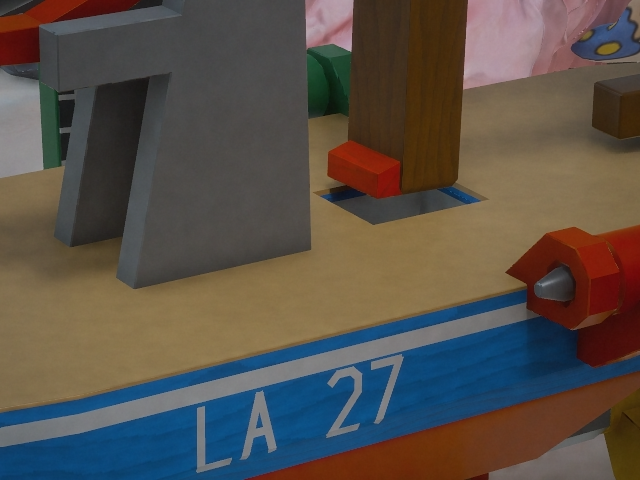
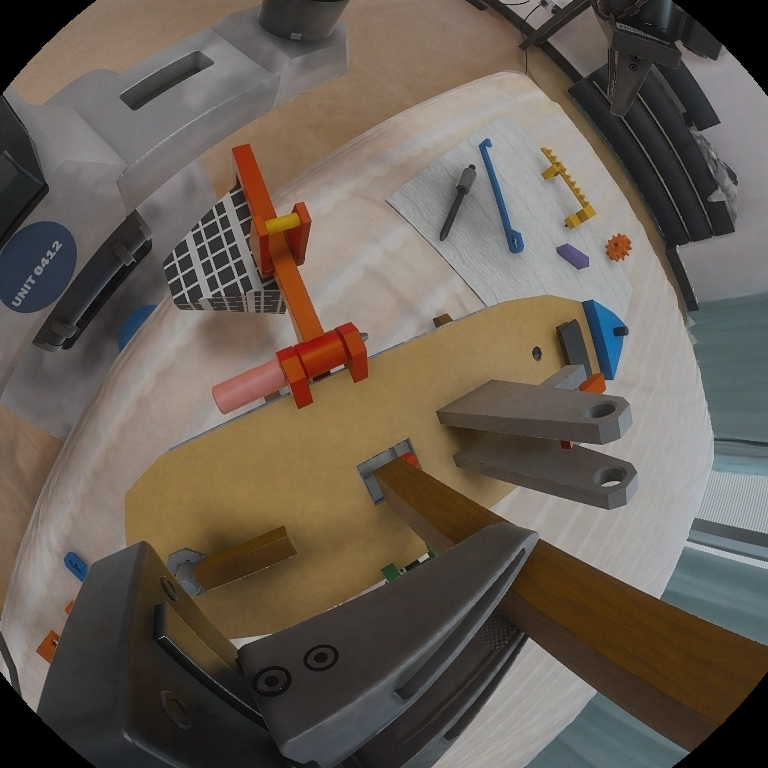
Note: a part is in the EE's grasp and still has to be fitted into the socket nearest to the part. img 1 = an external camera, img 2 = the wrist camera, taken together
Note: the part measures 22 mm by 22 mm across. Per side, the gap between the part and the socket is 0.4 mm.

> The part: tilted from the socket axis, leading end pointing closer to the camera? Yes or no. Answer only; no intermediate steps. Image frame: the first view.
Yes

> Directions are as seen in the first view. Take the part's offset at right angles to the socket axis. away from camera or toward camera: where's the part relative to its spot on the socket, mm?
away from camera, 2.1 mm

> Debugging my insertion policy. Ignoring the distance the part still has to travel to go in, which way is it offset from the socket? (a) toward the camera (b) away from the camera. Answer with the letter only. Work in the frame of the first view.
b

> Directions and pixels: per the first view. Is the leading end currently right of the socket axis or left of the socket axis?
Left

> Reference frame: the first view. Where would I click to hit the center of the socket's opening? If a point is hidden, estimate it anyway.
[400, 195]

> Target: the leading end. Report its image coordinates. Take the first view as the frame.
[390, 181]

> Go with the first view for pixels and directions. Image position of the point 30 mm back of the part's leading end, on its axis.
[396, 53]

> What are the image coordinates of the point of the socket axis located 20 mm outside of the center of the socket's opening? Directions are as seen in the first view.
[403, 112]

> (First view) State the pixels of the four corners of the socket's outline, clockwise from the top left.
[313, 192], [426, 168], [488, 199], [373, 224]

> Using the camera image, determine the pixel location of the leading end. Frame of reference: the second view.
[397, 477]

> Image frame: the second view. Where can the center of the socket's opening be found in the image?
[392, 472]

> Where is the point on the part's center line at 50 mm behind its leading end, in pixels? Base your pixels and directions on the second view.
[446, 514]

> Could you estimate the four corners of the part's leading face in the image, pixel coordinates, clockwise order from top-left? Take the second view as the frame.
[371, 470], [408, 450], [422, 483], [387, 504]

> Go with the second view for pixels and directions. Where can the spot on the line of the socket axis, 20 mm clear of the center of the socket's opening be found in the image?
[409, 482]

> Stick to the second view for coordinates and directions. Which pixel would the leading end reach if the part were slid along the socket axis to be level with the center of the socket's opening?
[395, 476]

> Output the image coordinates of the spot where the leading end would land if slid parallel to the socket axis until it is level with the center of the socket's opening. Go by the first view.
[390, 192]

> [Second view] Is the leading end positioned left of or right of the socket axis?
Right

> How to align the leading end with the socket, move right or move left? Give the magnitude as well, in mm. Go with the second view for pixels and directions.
Left, 2.0 mm
